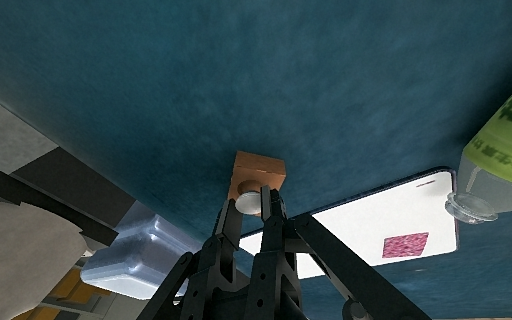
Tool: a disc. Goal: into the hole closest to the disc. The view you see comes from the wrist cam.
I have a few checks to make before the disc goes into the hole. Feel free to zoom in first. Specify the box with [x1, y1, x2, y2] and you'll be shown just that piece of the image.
[200, 140, 300, 240]
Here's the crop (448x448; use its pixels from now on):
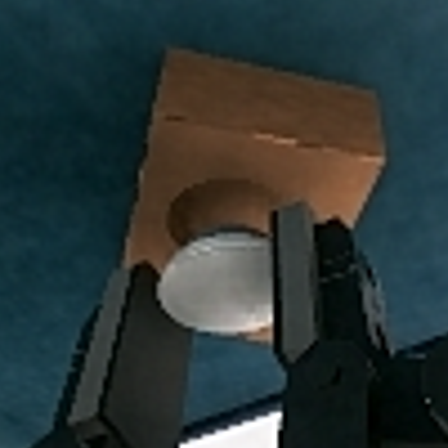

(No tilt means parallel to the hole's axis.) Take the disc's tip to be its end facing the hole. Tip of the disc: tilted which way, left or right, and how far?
7° to the left

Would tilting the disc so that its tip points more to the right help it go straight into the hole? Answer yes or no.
yes

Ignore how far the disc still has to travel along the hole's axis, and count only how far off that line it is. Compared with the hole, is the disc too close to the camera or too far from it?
Too close

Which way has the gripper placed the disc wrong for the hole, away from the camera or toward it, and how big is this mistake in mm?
Toward the camera, 8 mm.

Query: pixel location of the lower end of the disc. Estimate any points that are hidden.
(229, 255)

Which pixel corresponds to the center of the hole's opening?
(232, 225)

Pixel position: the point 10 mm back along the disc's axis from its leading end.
(232, 297)

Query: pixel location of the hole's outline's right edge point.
(297, 230)

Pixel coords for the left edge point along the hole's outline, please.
(166, 220)

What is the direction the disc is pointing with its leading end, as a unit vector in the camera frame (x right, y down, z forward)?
[-0.08, -0.64, 0.76]

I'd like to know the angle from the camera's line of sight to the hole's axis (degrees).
49°

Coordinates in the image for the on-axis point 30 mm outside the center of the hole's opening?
(222, 344)

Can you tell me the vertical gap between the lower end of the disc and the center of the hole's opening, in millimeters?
15 mm

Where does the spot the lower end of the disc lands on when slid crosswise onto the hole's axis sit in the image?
(227, 280)

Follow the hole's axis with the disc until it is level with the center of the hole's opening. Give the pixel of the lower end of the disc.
(233, 200)
